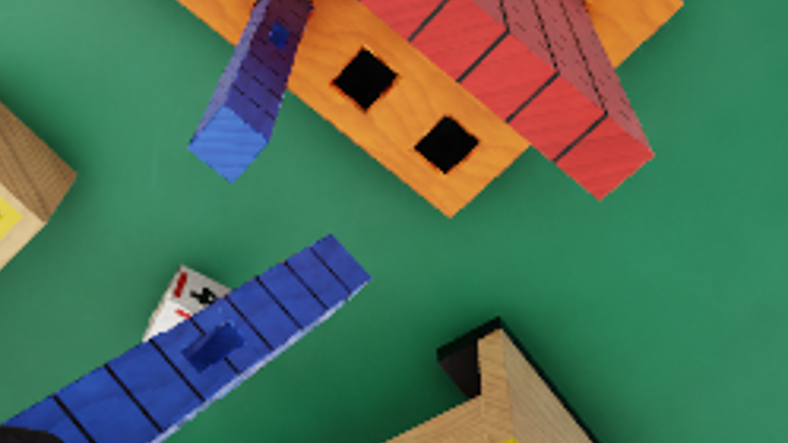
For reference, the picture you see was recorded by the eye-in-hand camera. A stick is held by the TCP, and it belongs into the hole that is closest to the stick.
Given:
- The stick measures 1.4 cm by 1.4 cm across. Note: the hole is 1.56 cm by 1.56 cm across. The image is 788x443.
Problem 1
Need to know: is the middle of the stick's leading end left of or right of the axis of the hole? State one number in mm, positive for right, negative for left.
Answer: -2

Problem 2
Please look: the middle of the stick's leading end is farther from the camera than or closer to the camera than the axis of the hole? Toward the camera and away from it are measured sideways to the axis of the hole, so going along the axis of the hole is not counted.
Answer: Farther

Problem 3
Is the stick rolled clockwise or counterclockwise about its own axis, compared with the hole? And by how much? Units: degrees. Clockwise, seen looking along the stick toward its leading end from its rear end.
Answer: Clockwise, 1°

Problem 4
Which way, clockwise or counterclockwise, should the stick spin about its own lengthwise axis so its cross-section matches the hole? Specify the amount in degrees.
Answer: Counterclockwise, 1°

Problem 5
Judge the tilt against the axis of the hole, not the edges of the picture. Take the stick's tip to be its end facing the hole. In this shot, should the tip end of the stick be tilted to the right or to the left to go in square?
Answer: It should be tilted to the left.

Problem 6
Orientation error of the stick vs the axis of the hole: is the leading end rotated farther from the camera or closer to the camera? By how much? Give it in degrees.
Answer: Farther, 12°

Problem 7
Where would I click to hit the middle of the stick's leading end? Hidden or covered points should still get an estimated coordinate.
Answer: [330, 274]

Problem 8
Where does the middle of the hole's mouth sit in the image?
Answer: [364, 80]

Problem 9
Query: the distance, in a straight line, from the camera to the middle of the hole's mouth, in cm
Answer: 36.5 cm

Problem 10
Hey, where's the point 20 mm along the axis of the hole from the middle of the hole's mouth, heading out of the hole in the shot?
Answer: [362, 100]

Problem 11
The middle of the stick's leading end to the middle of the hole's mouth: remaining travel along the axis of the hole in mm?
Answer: Hard to tell from this far: roughly 113 to 151 mm. A closer look would help.

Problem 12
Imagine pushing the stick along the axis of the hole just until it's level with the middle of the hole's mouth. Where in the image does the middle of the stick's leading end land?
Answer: [358, 86]

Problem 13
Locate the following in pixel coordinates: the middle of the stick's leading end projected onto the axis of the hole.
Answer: [339, 267]
